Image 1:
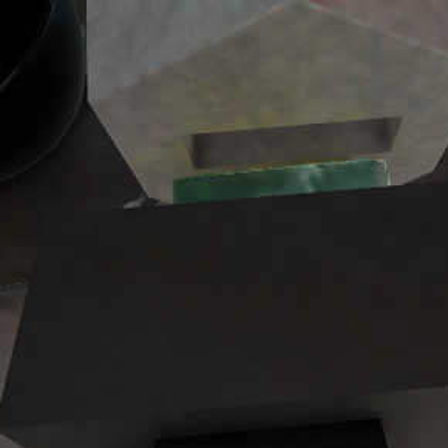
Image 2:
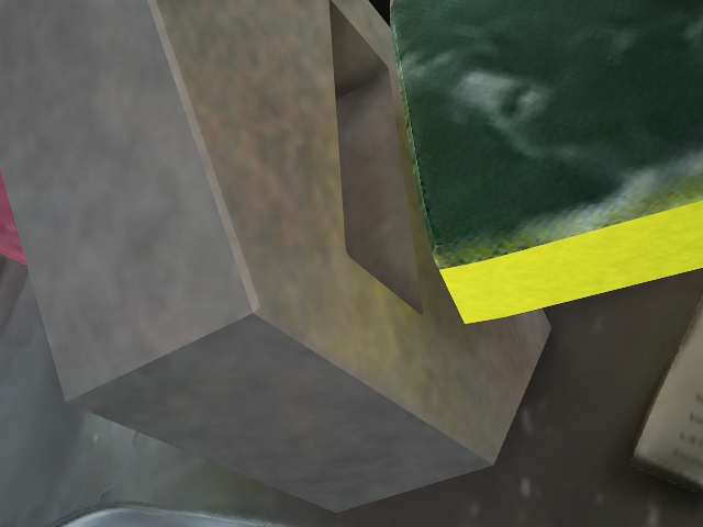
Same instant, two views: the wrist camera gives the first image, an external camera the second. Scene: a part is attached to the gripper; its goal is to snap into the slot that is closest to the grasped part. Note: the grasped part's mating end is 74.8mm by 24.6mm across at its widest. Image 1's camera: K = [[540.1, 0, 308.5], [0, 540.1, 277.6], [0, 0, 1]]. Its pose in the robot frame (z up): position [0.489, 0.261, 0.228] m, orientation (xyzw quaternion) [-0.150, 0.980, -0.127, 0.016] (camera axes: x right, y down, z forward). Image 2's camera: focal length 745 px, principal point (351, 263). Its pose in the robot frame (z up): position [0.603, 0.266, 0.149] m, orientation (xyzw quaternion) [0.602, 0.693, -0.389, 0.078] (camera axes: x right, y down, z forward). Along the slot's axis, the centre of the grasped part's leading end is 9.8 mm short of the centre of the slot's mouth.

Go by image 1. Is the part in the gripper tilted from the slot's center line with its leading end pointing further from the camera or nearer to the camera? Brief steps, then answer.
Leading end at (279, 172)
10 mm back along its center line: (282, 200)
If it were straight, that would be at (282, 198)
The difference has a component of 2.8 px further from the camera
At about 1.11 px/mm, that's 2.8 / 1.11 = 2.5 mm
Its back end leans asin(2.5 / 10) = 14° that way, so its leading end points nearer to the camera
Answer: Nearer
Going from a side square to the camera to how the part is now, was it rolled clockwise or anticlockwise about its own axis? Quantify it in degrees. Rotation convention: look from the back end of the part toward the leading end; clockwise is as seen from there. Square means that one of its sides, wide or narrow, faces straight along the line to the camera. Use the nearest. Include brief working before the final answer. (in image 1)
Across its leading end, its midline runs from (177, 182) to (378, 163)
Square to the camera, that would run from (177, 183) to (379, 162)
So it's rolled about 2° clockwise
Answer: 2 degrees clockwise
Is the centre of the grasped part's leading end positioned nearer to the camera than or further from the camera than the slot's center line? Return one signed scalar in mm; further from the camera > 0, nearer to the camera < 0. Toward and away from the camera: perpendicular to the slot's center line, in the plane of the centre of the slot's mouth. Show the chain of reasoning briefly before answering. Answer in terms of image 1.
Image 1: leading end at (279, 172), slot at (293, 144)
Image 2: leading end at (419, 147), slot at (371, 142)
Let g be the gap along the axis, d the offset away from image 1's camera, and s the offset to the right in image 1
s ≈ -6.4 mm
In image 1 it looks 9.4 mm out along the axis: 0.88 g + 0.48 d + 0.01 s = 9.4
In image 2 it looks 5.6 mm across the axis (down is positive): 0.74 d - 0.67 s = 5.6
Solving: g = 9.8 mm, d = 1.8 mm
Answer: 1.8
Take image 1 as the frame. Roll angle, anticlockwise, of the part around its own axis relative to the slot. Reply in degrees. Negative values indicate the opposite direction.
-1
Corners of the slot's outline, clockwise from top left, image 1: (181, 135), (403, 115), (390, 152), (194, 169)
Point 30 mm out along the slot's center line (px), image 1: (302, 221)
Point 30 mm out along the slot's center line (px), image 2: (498, 71)
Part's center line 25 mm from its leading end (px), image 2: (541, 108)
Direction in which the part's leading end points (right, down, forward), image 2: [-0.93, 0.27, 0.25]
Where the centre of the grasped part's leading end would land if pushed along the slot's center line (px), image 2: (379, 168)
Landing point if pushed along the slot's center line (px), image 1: (276, 148)
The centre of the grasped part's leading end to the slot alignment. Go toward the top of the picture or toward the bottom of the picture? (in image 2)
Up
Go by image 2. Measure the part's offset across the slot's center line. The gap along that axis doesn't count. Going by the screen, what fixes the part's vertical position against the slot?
Bring it higher
